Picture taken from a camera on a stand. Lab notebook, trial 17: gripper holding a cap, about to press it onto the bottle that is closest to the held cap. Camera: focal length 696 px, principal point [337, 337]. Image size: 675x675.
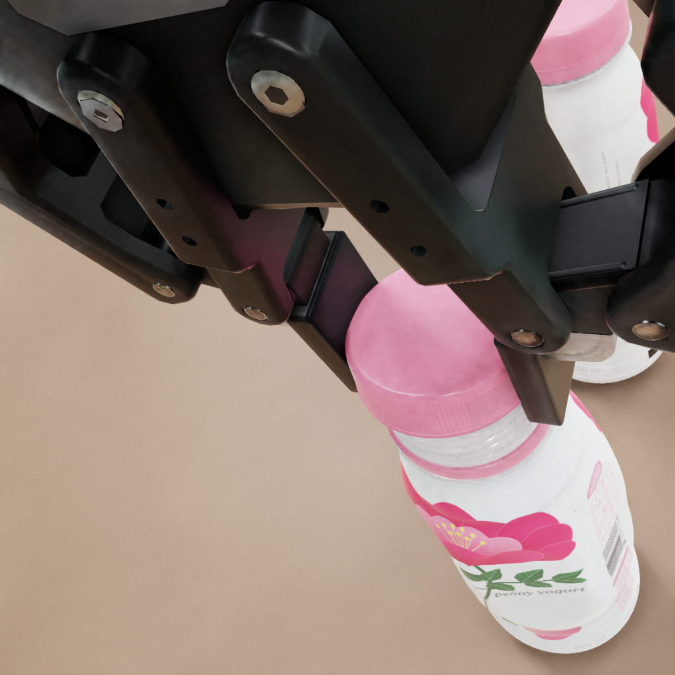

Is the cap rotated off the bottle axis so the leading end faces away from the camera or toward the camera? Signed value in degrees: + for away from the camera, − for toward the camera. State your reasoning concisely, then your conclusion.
If it were straight, the cap would be seen about 32° from end-on
It's seen about 40° from end-on
Its back end leans 40 - 32 = 8° away from the camera, so its leading end points toward the camera
Answer: -8
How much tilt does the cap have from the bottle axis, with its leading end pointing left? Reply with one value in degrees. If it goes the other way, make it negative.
4
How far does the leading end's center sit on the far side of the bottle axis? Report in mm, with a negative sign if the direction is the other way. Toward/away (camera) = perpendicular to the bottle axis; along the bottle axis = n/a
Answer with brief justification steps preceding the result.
Leading end at [446, 356], bottle at [452, 368]
Gap along the axis ≈ 5.4 mm
Pushed straight on, it lands at [452, 368]
Its miss has a component of 0.2 px away from the camera
Scale that way ≈ 3.87 px/mm
Offset = 0.2 / 3.87 = 0.1 mm
Answer: 0.1
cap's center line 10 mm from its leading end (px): [435, 327]
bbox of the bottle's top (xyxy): [378, 302, 532, 441]
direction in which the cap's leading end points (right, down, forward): [0.33, 0.62, 0.71]
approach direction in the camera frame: [0.37, 0.50, 0.78]
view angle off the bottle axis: 31°
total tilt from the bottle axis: 8°
